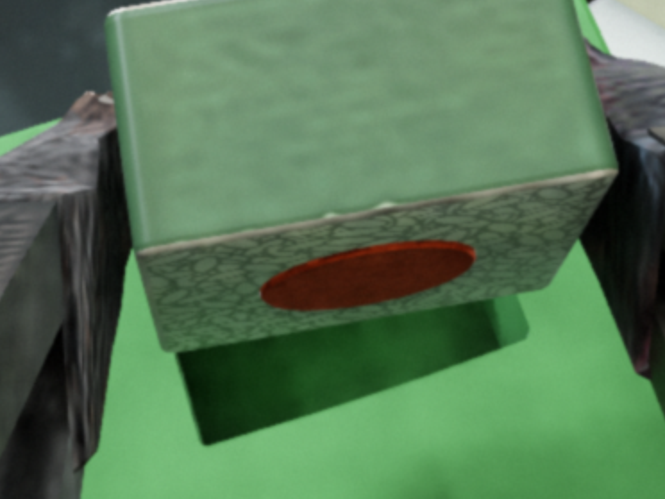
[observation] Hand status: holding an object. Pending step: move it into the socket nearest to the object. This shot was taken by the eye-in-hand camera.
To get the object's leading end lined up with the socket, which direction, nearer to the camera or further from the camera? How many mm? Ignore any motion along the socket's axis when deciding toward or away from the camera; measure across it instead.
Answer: 0 mm
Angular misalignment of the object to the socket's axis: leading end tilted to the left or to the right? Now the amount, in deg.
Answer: Left, 1 degree
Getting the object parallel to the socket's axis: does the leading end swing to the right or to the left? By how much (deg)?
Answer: Right, 1 degree
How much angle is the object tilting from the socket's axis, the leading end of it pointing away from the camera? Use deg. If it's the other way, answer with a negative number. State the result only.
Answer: 4
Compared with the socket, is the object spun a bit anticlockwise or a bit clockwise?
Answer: clockwise
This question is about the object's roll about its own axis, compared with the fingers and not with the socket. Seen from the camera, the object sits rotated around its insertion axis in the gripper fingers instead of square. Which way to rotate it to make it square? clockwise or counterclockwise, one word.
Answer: clockwise
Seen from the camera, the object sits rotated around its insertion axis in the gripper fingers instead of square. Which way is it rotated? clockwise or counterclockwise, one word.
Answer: counterclockwise
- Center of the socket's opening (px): (336, 297)
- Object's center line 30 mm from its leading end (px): (344, 115)
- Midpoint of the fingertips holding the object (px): (330, 103)
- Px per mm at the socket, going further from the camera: 8.7
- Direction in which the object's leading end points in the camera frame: [0.01, 0.43, 0.90]
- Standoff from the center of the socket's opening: 30 mm
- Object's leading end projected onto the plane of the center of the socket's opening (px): (338, 299)
